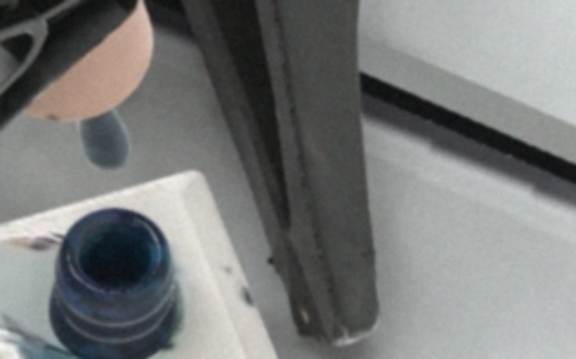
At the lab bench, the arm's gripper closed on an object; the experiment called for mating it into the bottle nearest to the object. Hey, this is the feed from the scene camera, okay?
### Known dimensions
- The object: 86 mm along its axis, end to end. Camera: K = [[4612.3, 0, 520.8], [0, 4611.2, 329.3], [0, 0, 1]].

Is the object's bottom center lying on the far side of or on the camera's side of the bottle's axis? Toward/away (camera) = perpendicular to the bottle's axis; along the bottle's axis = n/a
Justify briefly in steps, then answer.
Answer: Bottom at (110, 156), bottle at (115, 252)
Gap along the axis ≈ 24.2 mm
Pushed straight in, it lands at (107, 274)
Its miss has a component of 22.4 px towards the camera
Scale that way ≈ 8.52 px/mm
Offset = 22.4 / 8.52 = 2.6 mm
So: Camera's side
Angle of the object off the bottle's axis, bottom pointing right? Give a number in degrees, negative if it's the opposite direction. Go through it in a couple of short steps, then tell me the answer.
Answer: Bottom at (110, 156)
20 mm back along its center line: (78, 69)
If it were straight, that would be at (112, 49)
The difference has a component of 33.1 px left
At about 10.67 px/mm, that's 33.1 / 10.67 = 3.1 mm
Its back end leans asin(3.1 / 20) = 9° that way, so its bottom points right
So: +9
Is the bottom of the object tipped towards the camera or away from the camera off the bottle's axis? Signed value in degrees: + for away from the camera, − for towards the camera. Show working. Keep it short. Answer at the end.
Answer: Bottom at (110, 156)
20 mm back along its center line: (78, 69)
If it were straight, that would be at (112, 49)
The difference has a component of 19.4 px towards the camera
At about 9.08 px/mm, that's 19.4 / 9.08 = 2.1 mm
Its back end leans asin(2.1 / 20) = 6° that way, so its bottom points away from the camera
So: +6
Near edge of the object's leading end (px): (110, 176)
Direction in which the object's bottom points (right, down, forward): [0.07, 0.37, 0.93]
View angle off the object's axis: 26°
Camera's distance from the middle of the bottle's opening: 47.7 cm
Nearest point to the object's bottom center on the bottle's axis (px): (117, 133)
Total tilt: 11°
